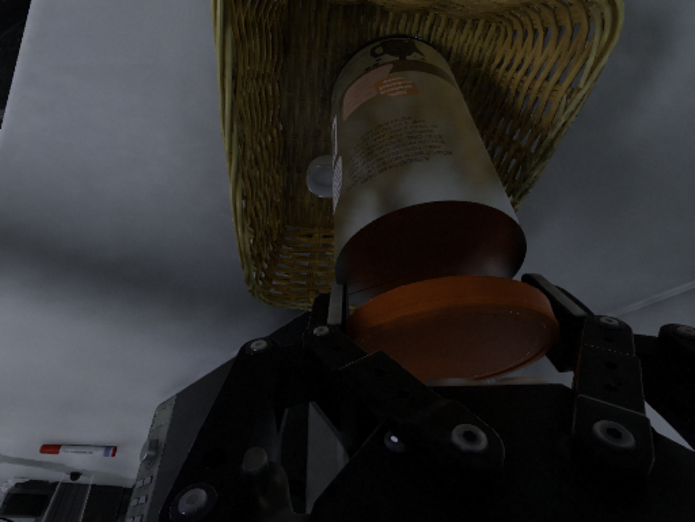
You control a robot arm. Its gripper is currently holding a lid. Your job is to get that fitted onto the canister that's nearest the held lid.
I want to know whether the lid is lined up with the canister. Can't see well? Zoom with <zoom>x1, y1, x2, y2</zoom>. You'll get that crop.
<zoom>250, 100, 560, 410</zoom>
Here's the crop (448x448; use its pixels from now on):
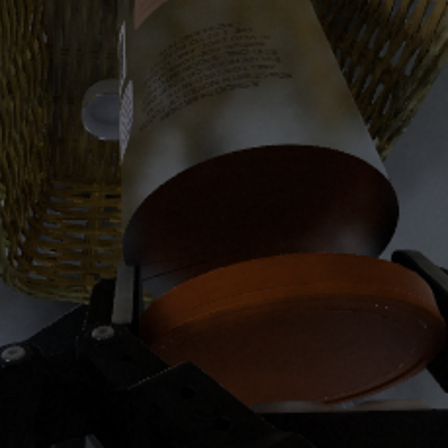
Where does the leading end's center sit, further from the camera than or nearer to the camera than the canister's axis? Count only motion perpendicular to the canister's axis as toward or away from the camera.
Further
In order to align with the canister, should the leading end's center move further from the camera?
No
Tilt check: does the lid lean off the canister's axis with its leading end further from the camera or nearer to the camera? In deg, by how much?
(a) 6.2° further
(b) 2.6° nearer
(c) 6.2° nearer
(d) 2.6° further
b
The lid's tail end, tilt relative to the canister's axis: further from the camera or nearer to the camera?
Further
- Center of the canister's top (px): (257, 245)
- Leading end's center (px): (277, 332)
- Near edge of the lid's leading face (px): (261, 257)
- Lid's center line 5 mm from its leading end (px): (280, 350)
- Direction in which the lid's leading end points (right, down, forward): [-0.03, -0.81, 0.59]
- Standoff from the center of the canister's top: 19.6 mm
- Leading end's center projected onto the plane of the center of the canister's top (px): (264, 270)
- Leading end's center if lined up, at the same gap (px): (270, 309)
